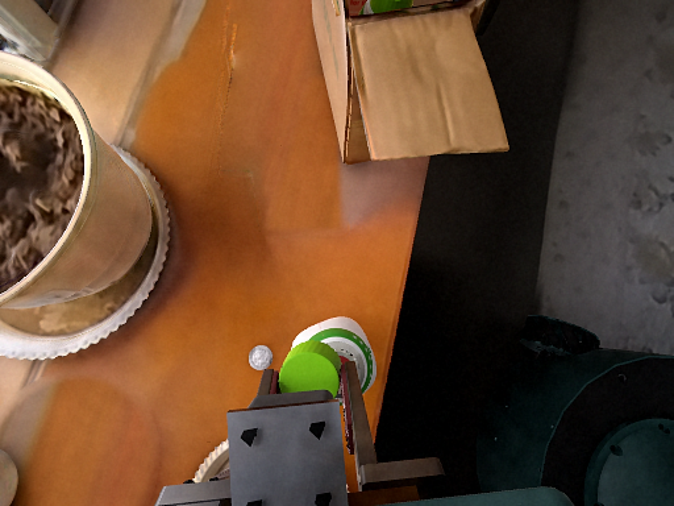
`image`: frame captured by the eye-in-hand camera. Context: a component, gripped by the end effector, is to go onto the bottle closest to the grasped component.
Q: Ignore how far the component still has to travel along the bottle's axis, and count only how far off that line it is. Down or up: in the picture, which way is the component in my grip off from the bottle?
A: up
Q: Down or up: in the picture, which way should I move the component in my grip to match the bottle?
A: down
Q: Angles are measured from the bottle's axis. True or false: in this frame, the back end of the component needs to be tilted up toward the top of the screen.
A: True
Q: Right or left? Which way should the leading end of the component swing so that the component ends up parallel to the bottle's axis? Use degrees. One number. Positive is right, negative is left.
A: -6
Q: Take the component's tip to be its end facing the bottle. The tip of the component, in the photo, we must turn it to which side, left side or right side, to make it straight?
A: left
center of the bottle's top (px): (337, 374)
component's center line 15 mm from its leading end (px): (309, 381)
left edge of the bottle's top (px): (315, 374)
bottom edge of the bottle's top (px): (337, 398)
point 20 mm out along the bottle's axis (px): (339, 380)
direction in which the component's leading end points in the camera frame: [0.06, -0.07, 1.00]
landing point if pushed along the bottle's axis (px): (313, 366)
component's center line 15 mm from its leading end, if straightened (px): (312, 373)
